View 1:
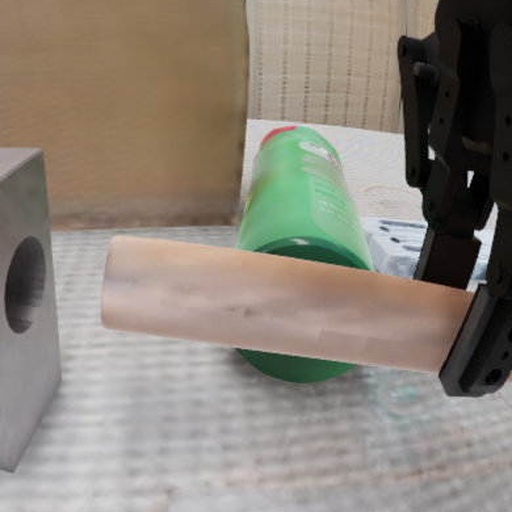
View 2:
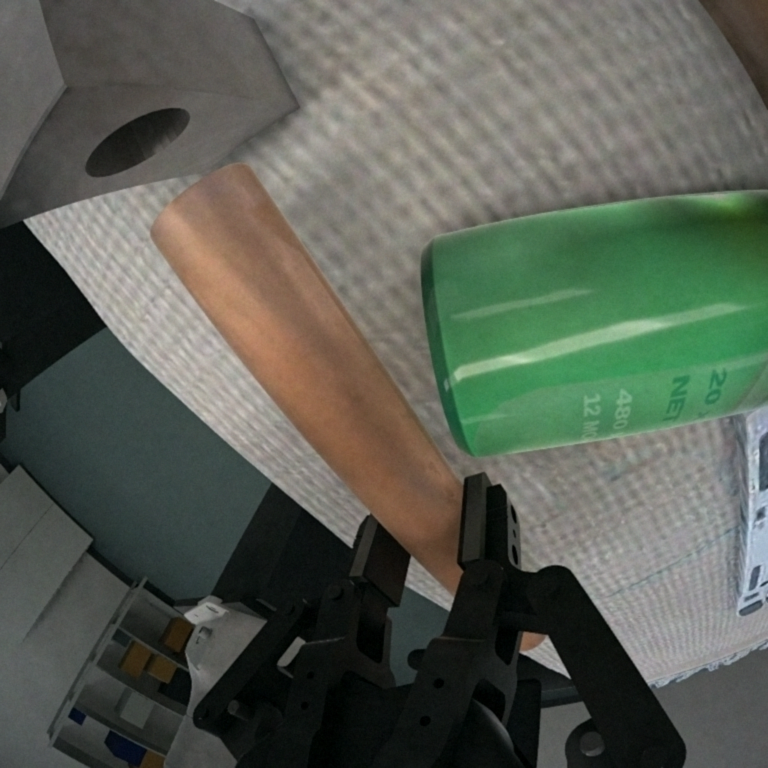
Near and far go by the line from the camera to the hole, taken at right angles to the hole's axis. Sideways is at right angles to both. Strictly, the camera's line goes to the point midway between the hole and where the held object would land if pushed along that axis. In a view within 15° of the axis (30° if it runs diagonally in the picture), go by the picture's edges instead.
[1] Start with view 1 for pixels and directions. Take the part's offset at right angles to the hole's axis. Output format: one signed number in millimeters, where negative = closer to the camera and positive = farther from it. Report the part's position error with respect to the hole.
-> 8
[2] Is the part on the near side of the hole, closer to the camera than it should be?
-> No
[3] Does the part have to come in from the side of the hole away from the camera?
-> Yes
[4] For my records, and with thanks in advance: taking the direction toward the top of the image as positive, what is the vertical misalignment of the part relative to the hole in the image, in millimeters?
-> +5 mm
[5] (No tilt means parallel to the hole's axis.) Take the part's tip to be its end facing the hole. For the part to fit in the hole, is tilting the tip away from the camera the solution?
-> Yes
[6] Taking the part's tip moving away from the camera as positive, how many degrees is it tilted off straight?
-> -7.0°
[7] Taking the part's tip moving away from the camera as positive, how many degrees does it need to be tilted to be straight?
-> 7.0°
